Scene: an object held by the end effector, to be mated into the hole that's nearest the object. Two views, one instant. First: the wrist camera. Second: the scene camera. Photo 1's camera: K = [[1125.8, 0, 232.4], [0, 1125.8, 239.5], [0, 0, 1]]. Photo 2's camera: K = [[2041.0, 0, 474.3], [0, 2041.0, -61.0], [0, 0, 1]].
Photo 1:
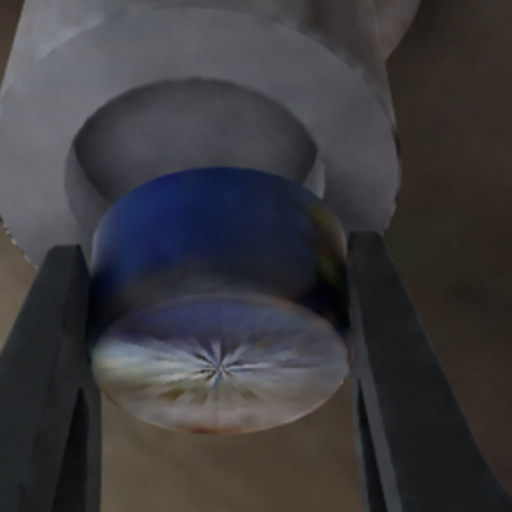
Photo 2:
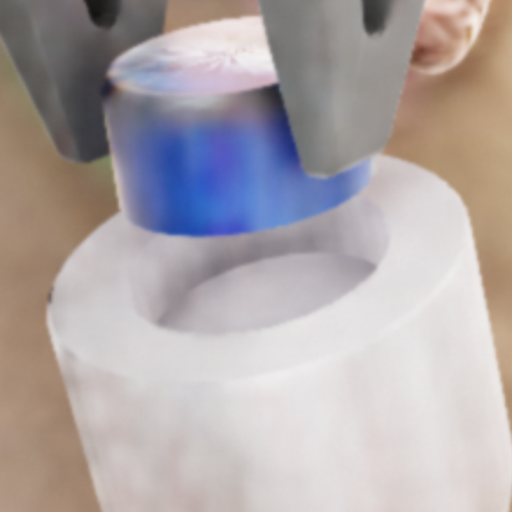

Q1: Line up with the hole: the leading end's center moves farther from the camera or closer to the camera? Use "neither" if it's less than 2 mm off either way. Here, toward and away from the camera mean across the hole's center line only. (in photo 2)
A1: Closer

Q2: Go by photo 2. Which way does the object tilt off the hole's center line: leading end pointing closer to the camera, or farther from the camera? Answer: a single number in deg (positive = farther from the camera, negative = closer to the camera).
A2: -7

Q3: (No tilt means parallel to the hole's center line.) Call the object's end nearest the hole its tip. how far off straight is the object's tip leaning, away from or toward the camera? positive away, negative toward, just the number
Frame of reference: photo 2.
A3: -7°

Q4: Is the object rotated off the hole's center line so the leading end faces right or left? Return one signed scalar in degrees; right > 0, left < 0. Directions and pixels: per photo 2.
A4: -4

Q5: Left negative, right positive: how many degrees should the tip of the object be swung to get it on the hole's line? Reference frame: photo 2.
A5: 4°
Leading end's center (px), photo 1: (219, 255)
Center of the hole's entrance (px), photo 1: (194, 187)
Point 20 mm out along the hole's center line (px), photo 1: (189, 305)
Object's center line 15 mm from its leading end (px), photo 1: (220, 360)
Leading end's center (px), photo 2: (248, 183)
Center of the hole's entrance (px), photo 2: (257, 256)
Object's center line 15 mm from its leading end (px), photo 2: (229, 62)
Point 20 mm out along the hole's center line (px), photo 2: (221, 104)
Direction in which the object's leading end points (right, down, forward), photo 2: [0.12, 0.96, 0.26]
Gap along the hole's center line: 6 mm
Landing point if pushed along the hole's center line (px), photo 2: (259, 229)
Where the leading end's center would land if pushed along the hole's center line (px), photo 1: (219, 220)
